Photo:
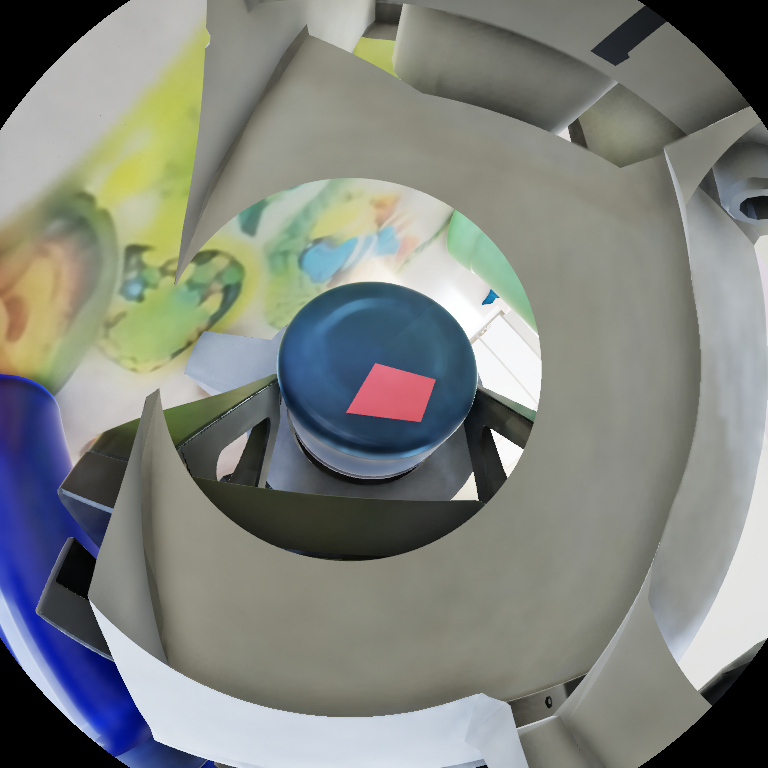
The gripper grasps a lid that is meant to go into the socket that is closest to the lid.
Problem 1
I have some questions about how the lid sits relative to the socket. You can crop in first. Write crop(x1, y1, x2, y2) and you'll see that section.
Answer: crop(160, 240, 480, 560)
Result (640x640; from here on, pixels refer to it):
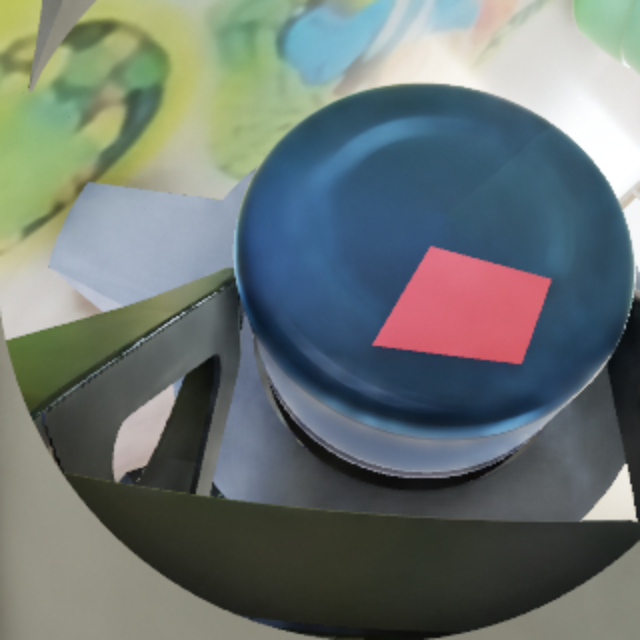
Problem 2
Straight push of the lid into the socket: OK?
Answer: No. Swing the lid's rear end 9 degrees toward the camera, pivoting on its leading end. Then slide it straight in.
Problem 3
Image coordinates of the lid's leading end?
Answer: (420, 319)
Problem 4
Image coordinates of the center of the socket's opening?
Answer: (416, 324)
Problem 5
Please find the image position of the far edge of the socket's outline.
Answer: (443, 183)
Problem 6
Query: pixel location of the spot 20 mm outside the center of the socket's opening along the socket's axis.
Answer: (421, 295)
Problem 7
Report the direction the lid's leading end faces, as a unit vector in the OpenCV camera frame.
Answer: [-0.15, 0.47, 0.87]
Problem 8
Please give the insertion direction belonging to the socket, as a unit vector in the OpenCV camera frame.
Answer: [-0.10, 0.34, 0.93]
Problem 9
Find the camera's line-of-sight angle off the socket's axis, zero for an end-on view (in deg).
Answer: 17 degrees
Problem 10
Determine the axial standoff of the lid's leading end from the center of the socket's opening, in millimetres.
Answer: 6 mm
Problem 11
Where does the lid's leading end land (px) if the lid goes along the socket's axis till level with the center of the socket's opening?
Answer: (418, 327)
